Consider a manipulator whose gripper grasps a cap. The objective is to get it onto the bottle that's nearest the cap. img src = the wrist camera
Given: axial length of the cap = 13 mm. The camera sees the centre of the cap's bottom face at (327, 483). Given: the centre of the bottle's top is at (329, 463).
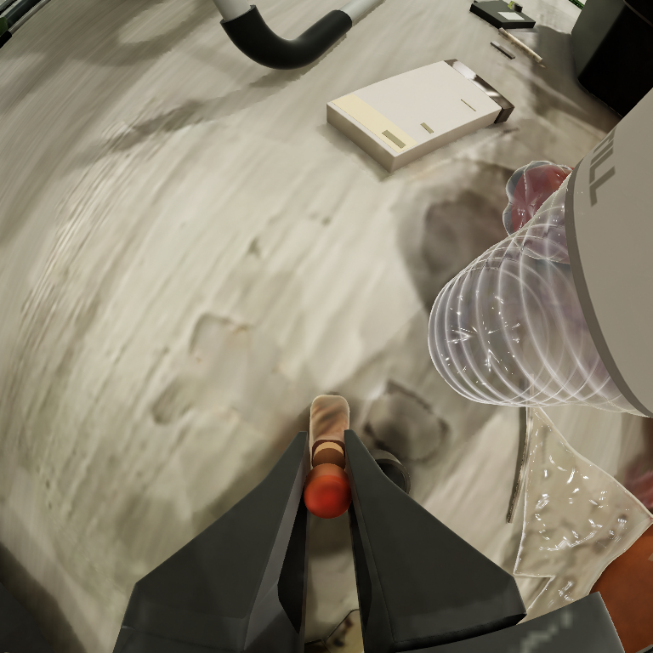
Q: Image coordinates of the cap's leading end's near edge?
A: (327, 462)

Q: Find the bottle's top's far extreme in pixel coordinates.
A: (328, 479)

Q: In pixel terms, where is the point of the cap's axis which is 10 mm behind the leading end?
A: (327, 494)

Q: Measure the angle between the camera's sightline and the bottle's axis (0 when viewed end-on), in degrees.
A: 14

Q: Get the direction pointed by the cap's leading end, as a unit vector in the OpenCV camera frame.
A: [0.00, 0.16, 0.99]

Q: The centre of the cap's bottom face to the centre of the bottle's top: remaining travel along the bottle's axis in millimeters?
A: Can't tell exactly from nearly end-on: roughly 0 to 8 mm. A look from the side would settle it.

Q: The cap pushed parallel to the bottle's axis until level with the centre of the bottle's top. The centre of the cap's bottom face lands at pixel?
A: (327, 483)

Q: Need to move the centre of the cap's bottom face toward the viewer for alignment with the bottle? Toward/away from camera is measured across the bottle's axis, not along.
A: yes

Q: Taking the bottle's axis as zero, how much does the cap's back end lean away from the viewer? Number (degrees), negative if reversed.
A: 0
